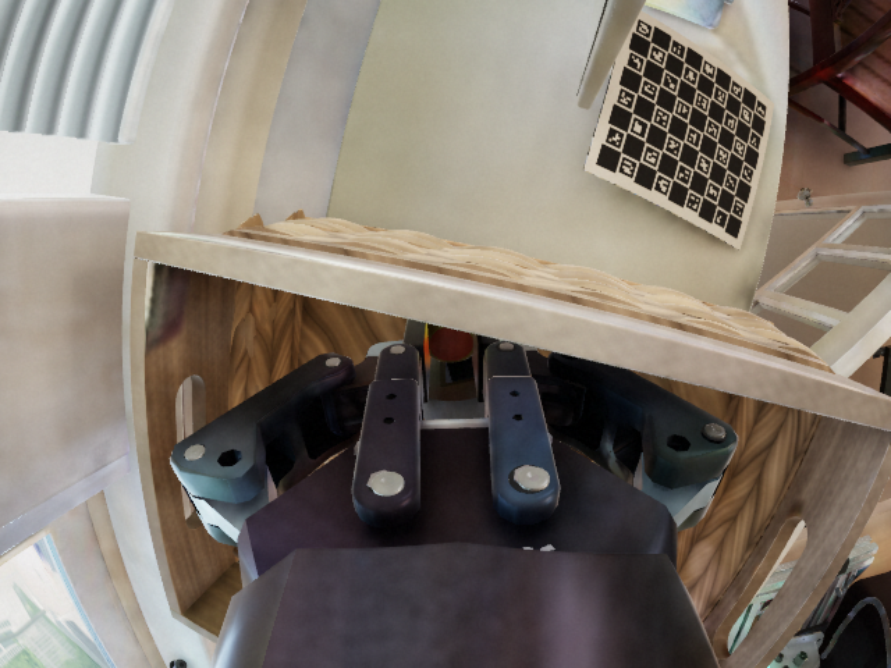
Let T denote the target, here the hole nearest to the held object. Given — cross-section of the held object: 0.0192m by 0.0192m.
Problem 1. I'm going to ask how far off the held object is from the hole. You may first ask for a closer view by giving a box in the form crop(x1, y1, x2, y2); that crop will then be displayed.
crop(370, 280, 510, 420)
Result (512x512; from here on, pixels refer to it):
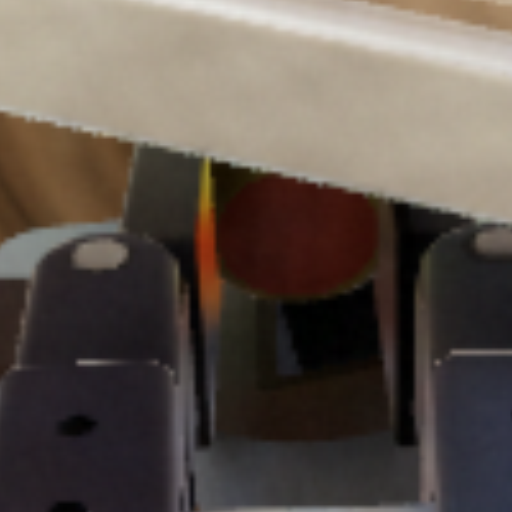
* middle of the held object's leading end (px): (296, 247)
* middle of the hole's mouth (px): (366, 308)
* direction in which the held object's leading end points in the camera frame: [0.03, 0.79, 0.62]
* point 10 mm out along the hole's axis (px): (345, 230)
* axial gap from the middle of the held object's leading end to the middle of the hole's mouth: 8.5 mm
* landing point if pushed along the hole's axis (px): (315, 311)
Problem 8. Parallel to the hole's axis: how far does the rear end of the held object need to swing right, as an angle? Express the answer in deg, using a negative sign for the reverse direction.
-11
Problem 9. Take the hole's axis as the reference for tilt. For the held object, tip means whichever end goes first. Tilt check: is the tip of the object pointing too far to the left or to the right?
left
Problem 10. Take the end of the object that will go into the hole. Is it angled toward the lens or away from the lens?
Away from the lens
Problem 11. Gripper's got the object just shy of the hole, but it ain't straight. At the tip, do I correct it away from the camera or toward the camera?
Toward
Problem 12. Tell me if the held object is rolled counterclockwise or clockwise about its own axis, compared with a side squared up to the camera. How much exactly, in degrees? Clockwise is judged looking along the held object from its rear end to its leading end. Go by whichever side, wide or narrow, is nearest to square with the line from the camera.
counterclockwise, 1°
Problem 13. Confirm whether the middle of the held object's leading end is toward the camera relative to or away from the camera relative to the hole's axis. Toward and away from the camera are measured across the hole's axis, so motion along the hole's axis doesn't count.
away
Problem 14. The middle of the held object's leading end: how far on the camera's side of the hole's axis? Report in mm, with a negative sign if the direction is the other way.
-2.3
